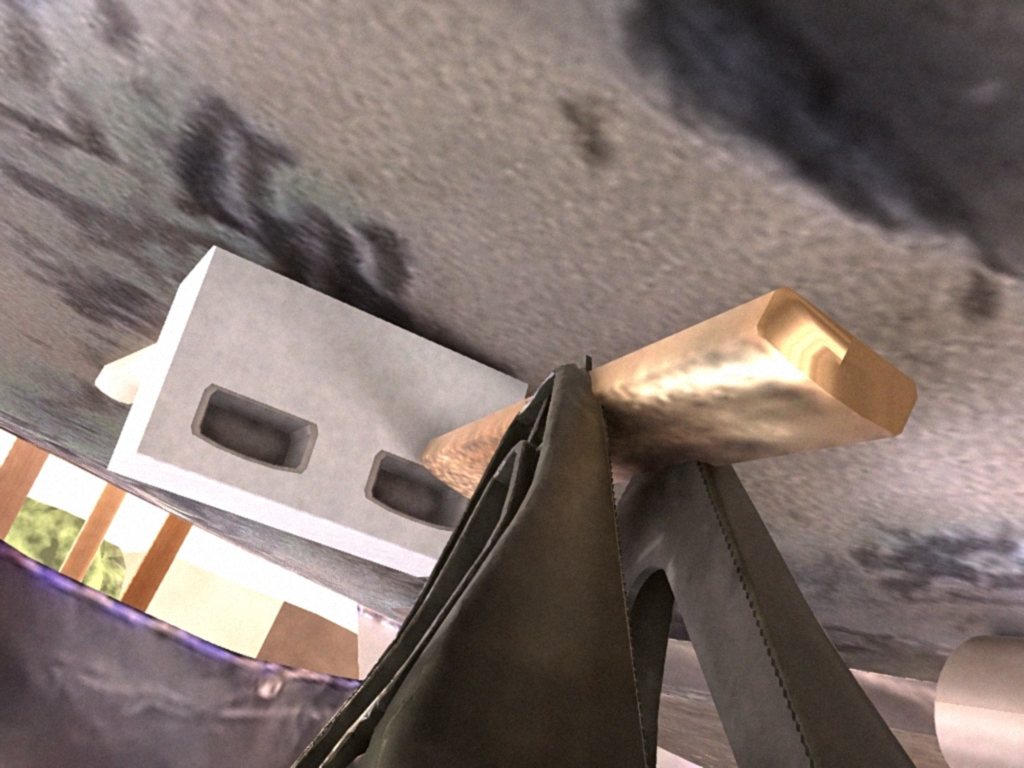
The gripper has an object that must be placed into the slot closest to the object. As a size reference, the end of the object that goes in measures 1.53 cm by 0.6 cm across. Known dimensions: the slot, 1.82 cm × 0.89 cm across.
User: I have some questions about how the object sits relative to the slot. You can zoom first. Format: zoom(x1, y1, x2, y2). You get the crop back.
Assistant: zoom(370, 320, 680, 630)
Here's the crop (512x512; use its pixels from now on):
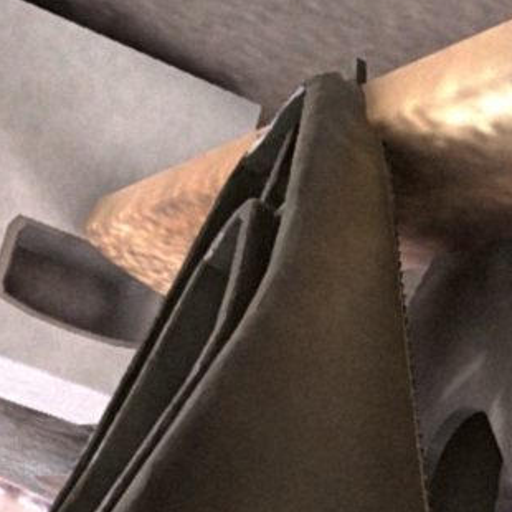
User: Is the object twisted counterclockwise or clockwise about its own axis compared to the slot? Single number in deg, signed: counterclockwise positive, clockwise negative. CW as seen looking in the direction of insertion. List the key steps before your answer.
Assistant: Across its leading end, its midline runs from [89, 215] to [201, 289]
Matched to the slot, that would run from [82, 229] to [207, 274]
So it's rolled about 14° clockwise
=> -14
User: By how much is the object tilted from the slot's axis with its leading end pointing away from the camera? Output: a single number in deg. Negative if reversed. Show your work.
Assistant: If it were straight, the object would be seen about 26° from end-on
It's seen about 18° from end-on
Its rear end leans 26 - 18 = 8° closer to the camera, so its leading end points farther from the camera
=> 8
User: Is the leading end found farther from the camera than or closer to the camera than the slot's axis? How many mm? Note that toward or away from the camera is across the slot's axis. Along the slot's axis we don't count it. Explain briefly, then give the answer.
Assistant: Leading end at [145, 252], slot at [83, 287]
Gap along the axis ≈ 1.6 mm
Pushed straight in, it lands at [139, 254]
Its miss has a component of 61.7 px farther from the camera
Scale that way ≈ 8.28 px/mm
Offset = 61.7 / 8.28 = 7.5 mm
=> Farther, 7.5 mm
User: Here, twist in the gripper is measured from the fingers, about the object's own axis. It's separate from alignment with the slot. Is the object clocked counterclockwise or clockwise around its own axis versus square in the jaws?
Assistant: Clockwise
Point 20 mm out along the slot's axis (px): [164, 270]
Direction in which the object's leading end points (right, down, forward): [-0.34, 0.16, 0.93]
